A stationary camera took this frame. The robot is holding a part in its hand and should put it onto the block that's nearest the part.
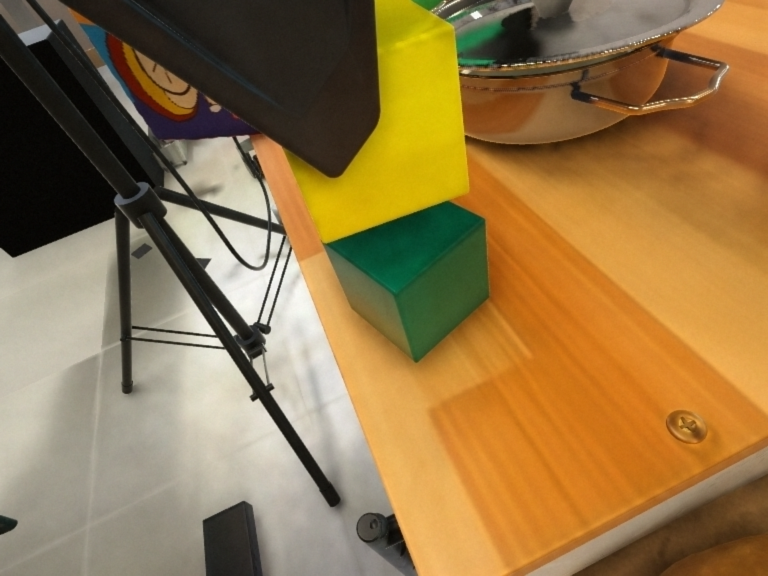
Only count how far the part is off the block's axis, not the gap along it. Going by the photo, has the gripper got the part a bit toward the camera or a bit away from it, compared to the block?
A bit toward the camera, 1 mm.
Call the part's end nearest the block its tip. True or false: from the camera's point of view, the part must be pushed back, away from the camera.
True
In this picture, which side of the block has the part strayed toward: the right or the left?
It has strayed toward the left.
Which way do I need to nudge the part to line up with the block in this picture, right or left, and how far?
Right, 2 mm
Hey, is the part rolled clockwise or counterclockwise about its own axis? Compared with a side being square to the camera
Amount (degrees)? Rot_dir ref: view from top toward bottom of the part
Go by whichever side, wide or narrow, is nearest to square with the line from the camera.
7 degrees counterclockwise
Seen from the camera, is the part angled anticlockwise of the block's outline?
No
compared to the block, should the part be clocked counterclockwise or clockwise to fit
counterclockwise
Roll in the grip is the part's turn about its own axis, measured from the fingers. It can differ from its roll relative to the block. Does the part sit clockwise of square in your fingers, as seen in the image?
Yes
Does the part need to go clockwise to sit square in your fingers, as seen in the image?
No
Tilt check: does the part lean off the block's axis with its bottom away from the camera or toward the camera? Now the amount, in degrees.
2 degrees toward
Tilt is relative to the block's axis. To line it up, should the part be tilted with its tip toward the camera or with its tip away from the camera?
Tilt it 2° with its tip away from the camera.
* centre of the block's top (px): (399, 227)
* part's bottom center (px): (378, 182)
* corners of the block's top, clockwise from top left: (318, 237), (404, 176), (488, 217), (393, 294)
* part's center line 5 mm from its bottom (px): (372, 161)
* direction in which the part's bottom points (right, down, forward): [0.22, 0.68, 0.70]
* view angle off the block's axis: 50 degrees
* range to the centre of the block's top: 10.4 cm
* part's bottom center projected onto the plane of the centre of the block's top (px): (392, 233)
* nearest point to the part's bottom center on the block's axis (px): (385, 176)
